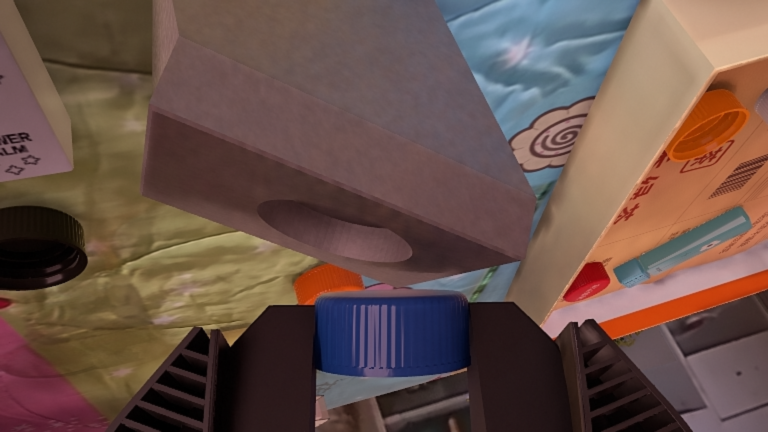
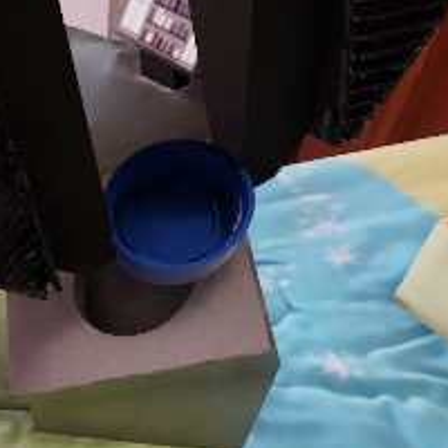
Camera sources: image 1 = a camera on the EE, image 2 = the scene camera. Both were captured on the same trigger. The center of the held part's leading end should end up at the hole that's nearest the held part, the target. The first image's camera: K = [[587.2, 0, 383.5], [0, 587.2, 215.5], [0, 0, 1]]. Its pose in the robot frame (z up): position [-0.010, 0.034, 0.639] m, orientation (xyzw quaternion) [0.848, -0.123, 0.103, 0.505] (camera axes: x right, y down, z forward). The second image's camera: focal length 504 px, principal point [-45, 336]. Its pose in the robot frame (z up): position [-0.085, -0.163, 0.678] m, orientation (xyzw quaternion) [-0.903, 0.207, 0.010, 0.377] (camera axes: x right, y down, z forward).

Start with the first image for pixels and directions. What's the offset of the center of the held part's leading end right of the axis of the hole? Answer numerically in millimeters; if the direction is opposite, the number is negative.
14.6
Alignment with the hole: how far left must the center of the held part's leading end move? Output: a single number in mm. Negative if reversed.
14.6
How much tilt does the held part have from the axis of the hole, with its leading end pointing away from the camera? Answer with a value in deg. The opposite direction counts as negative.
-14
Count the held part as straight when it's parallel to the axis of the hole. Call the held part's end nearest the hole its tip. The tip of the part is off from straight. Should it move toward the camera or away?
away
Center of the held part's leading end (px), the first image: [390, 292]
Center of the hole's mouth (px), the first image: [334, 233]
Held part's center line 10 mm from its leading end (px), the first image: [391, 342]
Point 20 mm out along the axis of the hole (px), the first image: [306, 326]
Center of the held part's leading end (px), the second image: [168, 228]
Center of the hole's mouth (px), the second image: [130, 277]
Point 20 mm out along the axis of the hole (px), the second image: [102, 247]
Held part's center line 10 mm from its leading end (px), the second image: [173, 210]
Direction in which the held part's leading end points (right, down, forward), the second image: [0.28, 0.23, 0.93]
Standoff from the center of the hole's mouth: 9.0 mm
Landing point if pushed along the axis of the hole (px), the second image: [177, 244]
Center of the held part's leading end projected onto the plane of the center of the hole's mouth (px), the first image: [401, 251]
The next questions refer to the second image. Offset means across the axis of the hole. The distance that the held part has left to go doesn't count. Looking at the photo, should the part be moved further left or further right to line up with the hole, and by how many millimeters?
Further left, 13.4 mm
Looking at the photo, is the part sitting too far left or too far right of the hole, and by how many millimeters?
Too far right, 13.4 mm
